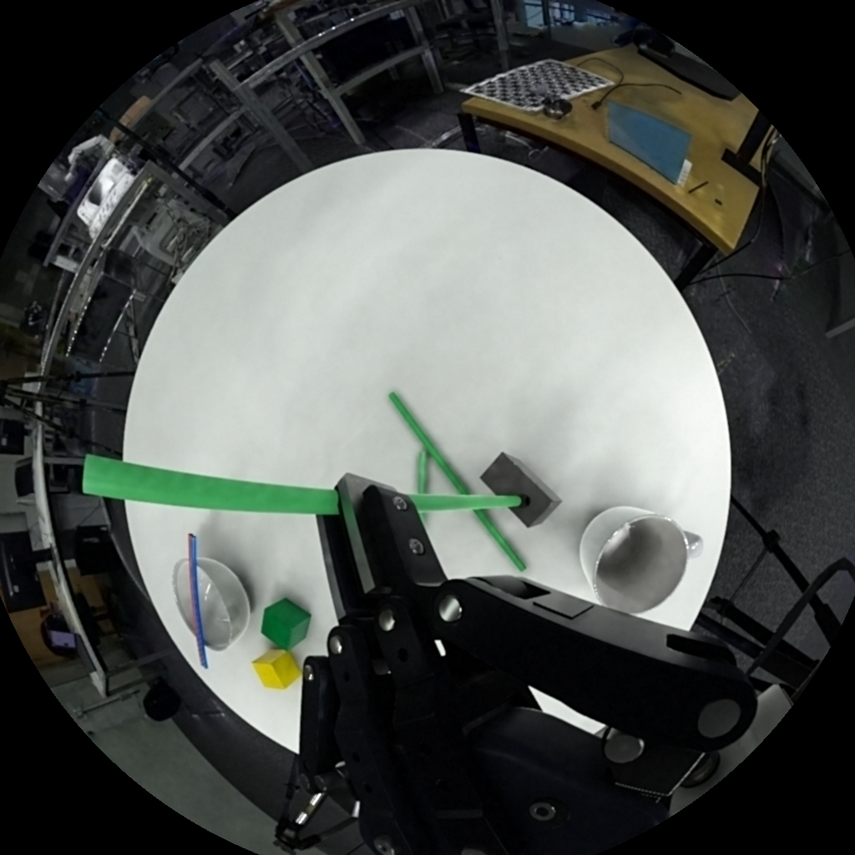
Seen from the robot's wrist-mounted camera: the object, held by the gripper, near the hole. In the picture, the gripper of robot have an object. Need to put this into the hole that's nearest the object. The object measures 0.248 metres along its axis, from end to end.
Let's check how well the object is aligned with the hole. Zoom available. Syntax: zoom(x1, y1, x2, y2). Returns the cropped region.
zoom(470, 460, 570, 560)
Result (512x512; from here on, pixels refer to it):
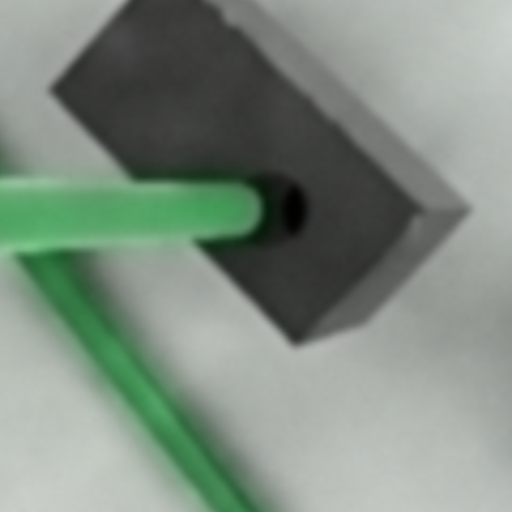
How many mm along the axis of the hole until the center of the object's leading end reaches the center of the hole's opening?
Hard to tell at this size: roughly 0 to 16 mm. A closer look would help.
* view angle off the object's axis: 17 degrees
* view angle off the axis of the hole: 15 degrees
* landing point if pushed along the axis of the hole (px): [243, 210]
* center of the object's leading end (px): [236, 210]
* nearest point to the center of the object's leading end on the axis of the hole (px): [262, 210]
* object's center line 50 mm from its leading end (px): [117, 215]
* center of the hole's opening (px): [268, 210]
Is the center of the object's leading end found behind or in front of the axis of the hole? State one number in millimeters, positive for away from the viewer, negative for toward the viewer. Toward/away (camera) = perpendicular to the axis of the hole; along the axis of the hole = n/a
4.1
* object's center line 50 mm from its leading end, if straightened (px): [126, 209]
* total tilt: 2 degrees
